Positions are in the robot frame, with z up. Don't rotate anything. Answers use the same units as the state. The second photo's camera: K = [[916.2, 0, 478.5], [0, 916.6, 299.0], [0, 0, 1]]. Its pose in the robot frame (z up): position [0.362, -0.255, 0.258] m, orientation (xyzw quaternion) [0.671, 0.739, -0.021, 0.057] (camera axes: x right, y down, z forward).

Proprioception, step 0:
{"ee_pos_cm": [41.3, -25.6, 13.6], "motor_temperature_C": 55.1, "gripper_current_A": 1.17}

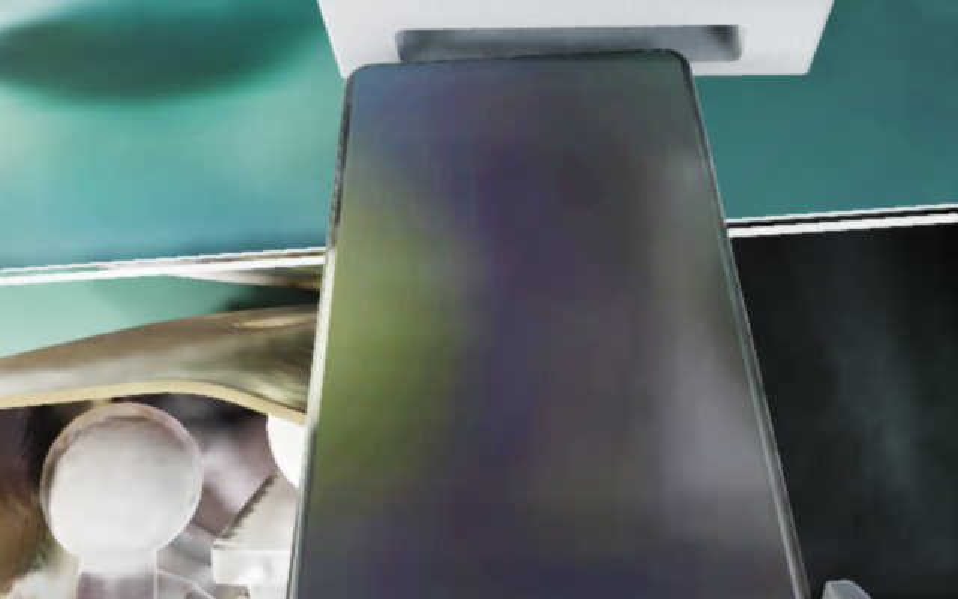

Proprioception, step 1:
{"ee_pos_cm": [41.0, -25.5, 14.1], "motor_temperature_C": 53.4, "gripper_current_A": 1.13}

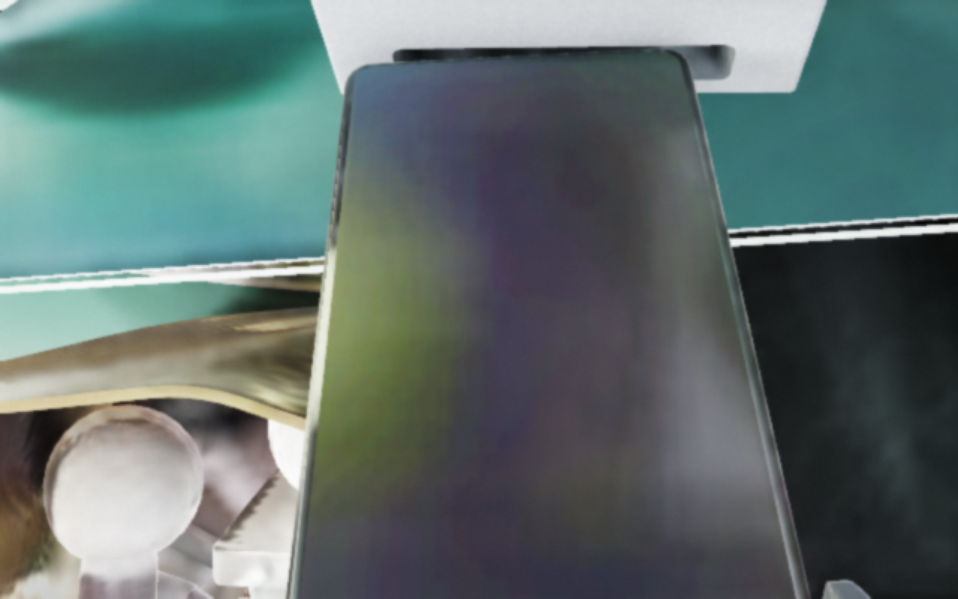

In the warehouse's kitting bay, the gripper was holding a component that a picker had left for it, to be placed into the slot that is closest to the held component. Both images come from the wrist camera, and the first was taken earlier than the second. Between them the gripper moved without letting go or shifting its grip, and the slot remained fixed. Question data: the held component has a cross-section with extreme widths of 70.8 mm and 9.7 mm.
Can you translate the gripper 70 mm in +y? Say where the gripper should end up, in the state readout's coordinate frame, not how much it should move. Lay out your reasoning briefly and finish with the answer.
Now at [41.0, -25.5, 14.1]
Move by [0.0, 7.0, 0.0]
x: 41.0 + 0.0 = 41.0
y: -25.5 + 7.0 = -18.5
z: 14.1 + 0.0 = 14.1
Answer: [41.0, -18.5, 14.1]
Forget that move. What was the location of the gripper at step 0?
[41.3, -25.6, 13.6]
